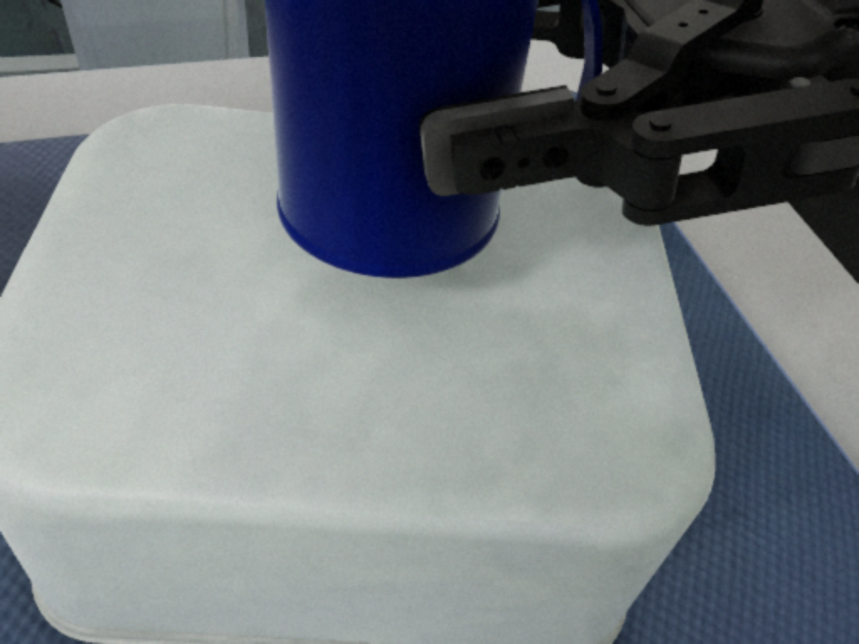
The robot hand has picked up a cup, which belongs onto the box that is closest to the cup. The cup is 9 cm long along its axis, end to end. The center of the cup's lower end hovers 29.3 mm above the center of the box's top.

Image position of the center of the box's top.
x=363, y=270
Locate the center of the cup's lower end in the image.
x=389, y=206
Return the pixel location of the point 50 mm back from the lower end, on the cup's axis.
x=397, y=63
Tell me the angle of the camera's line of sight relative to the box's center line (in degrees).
43°
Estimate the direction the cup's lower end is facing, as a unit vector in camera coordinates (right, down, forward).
[-0.09, 0.70, 0.71]
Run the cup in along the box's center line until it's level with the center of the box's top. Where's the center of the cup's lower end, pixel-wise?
x=383, y=267
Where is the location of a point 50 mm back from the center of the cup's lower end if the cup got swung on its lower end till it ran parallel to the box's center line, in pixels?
x=401, y=71
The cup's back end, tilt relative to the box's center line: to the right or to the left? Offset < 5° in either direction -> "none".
none
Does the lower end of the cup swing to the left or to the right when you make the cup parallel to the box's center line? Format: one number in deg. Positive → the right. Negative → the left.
-1
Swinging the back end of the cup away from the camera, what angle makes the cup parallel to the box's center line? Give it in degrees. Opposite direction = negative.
-5
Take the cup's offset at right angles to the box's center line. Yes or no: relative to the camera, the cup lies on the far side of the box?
Yes
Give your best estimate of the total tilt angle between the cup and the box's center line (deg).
5°
